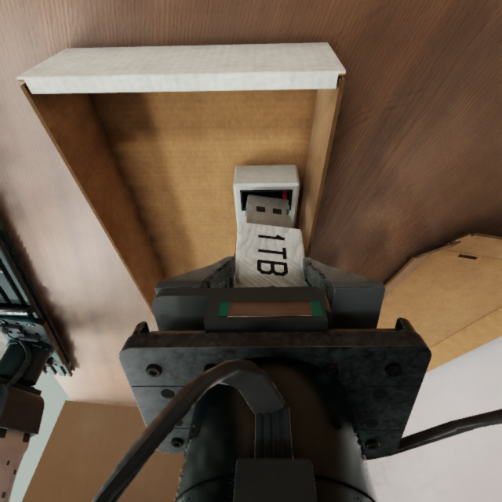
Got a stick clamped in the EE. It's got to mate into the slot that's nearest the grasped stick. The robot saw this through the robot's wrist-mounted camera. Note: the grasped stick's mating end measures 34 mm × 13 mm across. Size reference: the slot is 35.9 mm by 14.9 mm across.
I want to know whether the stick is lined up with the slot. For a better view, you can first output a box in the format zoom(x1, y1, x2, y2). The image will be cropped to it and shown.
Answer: zoom(210, 180, 340, 310)
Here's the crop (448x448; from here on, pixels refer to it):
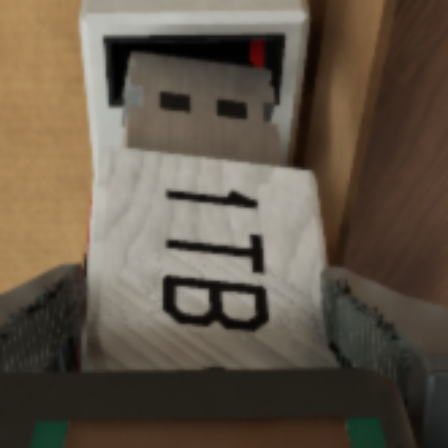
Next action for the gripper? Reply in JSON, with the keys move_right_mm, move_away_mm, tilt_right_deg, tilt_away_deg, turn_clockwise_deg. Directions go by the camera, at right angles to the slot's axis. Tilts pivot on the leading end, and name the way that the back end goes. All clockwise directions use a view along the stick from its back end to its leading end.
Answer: {"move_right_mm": -0.6, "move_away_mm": -0.1, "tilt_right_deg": 0, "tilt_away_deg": 0, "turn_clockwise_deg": -10}
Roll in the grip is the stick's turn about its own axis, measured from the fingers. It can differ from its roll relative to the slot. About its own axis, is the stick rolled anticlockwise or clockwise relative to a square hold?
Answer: clockwise
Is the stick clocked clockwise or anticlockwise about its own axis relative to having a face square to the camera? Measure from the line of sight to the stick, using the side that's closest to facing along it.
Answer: clockwise
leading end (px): (196, 77)
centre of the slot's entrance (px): (193, 71)
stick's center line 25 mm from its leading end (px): (198, 147)
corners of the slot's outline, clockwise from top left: (111, 42), (277, 40), (271, 99), (115, 101)
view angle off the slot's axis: 39 degrees
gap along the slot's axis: 2.2 mm
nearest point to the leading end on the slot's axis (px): (194, 77)
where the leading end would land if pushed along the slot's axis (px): (196, 71)
